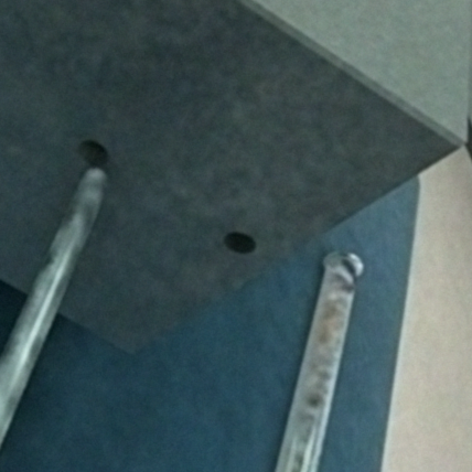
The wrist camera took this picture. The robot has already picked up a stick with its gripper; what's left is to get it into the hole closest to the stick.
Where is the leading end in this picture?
(98, 174)
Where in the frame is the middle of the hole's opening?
(93, 153)
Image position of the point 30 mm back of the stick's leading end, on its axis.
(28, 335)
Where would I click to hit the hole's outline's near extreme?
(99, 143)
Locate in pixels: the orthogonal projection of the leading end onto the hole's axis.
(88, 162)
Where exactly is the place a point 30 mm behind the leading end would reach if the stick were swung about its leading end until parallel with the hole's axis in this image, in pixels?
(15, 327)
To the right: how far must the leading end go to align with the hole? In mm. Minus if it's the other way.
-2.4
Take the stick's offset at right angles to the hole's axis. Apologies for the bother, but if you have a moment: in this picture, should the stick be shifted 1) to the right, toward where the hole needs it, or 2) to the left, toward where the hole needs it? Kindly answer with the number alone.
2
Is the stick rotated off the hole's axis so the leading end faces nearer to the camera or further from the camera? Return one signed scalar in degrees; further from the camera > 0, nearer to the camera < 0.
-0.7
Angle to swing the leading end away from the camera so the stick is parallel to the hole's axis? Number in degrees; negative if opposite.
0.7
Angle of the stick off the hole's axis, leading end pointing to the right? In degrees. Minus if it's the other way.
-3.9
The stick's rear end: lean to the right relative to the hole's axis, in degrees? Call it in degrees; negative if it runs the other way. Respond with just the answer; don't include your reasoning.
3.9
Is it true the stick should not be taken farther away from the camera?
Yes
